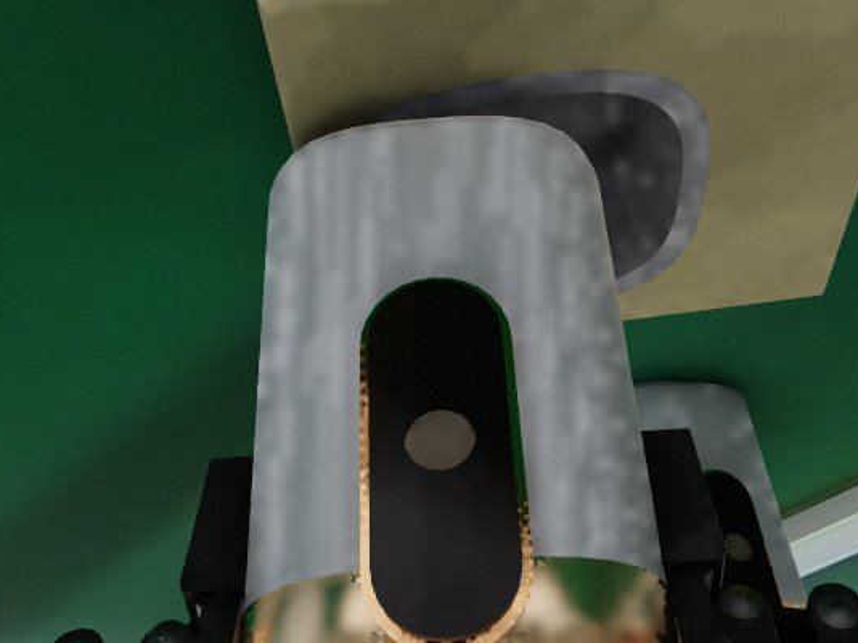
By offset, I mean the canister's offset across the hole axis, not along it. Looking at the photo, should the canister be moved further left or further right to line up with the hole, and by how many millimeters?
Further right, 14 mm
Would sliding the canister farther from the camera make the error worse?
No
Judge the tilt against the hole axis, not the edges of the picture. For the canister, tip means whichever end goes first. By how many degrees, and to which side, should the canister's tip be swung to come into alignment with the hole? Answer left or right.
3.6 degrees, left
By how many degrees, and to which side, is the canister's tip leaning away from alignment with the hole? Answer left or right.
3.6 degrees, right
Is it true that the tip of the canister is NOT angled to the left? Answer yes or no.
yes
